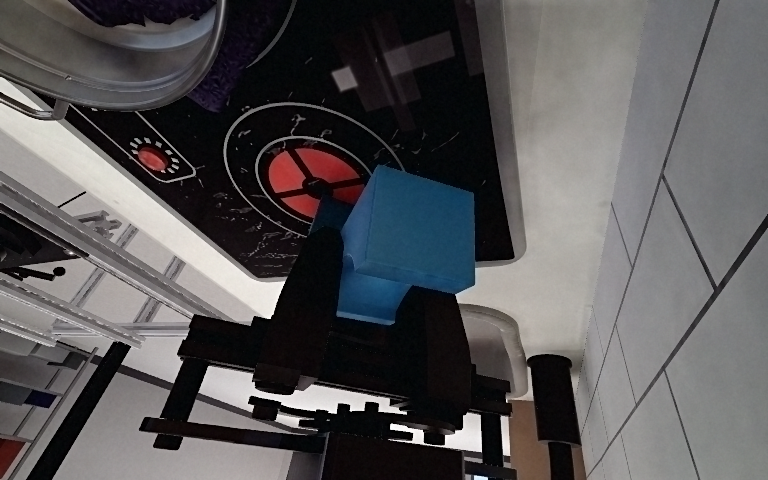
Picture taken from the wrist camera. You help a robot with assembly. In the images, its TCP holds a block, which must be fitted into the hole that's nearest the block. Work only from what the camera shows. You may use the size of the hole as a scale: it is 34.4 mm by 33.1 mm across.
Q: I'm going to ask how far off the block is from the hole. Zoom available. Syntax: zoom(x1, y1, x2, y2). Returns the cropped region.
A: zoom(220, 170, 530, 480)
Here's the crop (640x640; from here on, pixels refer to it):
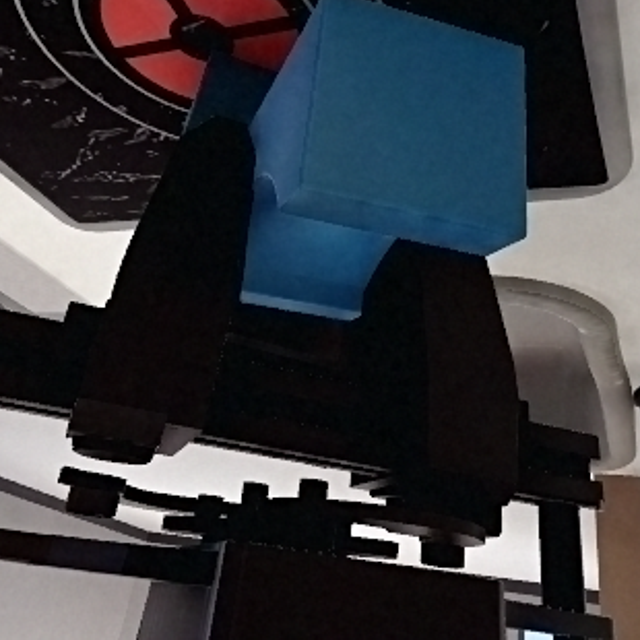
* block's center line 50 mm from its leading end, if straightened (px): (395, 100)
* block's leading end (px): (288, 240)
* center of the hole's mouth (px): (271, 261)
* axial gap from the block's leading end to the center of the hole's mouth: 7 mm
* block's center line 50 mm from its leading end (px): (387, 145)
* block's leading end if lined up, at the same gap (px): (282, 247)
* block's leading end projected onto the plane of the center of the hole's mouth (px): (277, 254)
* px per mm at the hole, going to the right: 4.8
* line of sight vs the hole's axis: 28°
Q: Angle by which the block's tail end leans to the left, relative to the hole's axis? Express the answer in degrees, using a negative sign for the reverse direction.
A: 1
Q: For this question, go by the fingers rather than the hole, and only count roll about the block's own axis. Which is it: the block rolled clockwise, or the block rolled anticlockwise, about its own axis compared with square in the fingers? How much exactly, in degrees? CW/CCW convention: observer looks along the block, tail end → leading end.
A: anticlockwise, 3°
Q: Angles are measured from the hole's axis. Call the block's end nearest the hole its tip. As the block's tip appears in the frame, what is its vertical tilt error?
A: Tip tilted up
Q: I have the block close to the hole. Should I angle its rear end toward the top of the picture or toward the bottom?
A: Top
